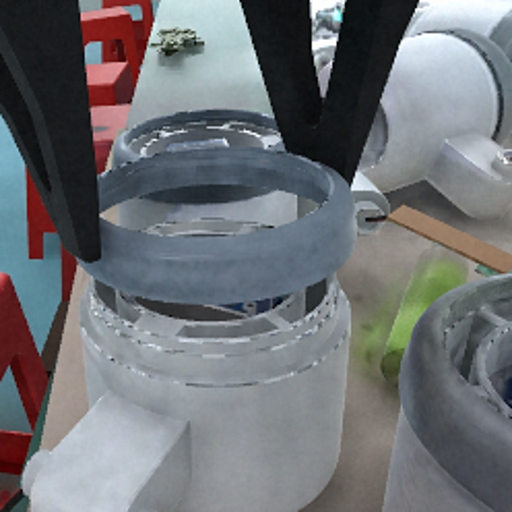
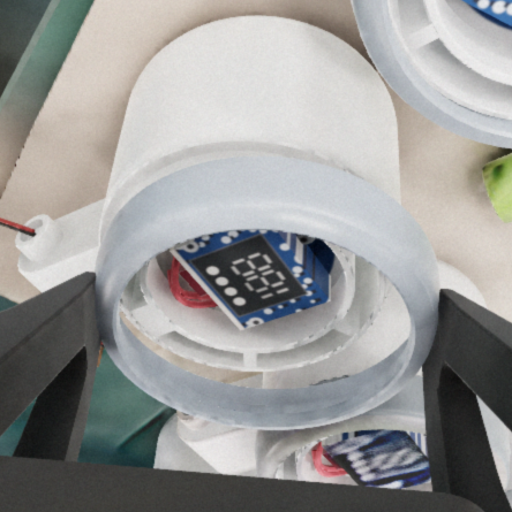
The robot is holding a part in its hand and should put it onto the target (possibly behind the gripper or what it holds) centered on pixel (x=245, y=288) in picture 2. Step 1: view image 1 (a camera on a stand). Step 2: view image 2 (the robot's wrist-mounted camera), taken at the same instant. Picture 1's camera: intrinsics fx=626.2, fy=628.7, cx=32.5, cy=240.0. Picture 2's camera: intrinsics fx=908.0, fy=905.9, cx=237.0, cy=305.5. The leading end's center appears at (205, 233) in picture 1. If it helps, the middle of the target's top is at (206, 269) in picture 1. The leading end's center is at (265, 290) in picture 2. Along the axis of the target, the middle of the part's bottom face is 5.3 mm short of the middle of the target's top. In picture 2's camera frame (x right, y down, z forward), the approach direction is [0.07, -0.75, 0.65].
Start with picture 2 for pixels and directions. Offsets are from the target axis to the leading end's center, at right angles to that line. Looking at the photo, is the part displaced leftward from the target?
No
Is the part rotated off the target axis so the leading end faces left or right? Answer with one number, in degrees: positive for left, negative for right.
0
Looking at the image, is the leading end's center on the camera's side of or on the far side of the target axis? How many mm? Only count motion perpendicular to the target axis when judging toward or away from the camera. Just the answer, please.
camera's side, 6.0 mm
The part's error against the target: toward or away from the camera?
Toward
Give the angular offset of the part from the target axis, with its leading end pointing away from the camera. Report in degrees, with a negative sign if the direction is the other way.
2
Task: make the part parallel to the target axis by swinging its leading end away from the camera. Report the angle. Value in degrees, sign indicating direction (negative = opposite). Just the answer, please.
-2
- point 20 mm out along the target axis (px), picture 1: (204, 184)
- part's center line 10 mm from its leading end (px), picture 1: (204, 191)
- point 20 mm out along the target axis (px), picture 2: (238, 375)
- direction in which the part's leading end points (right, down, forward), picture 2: [0.07, -0.73, 0.67]
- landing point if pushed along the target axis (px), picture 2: (267, 268)
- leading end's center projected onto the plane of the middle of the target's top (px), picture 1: (206, 253)
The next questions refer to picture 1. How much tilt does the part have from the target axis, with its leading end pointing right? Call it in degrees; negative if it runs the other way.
1
